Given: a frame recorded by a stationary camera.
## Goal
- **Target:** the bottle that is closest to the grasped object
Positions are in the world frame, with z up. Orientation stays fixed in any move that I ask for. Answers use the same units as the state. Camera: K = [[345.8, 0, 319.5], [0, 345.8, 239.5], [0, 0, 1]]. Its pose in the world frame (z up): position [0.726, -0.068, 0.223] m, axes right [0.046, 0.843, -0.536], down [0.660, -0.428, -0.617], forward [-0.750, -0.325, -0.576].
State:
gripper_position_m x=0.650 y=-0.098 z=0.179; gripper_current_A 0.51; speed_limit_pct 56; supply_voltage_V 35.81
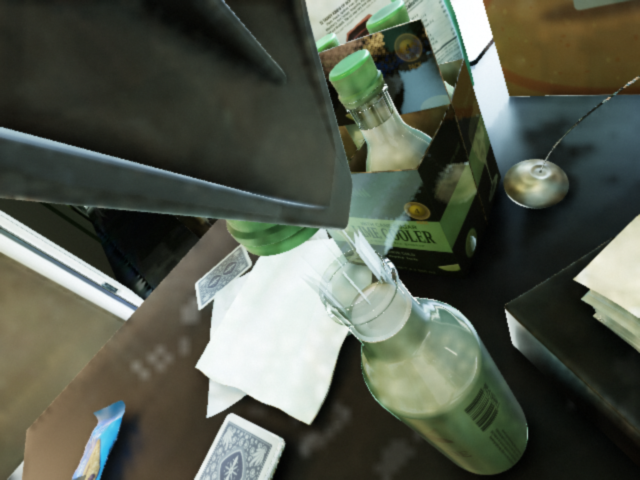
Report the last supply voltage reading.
35.81 V

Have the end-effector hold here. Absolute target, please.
x=0.650 y=-0.098 z=0.179
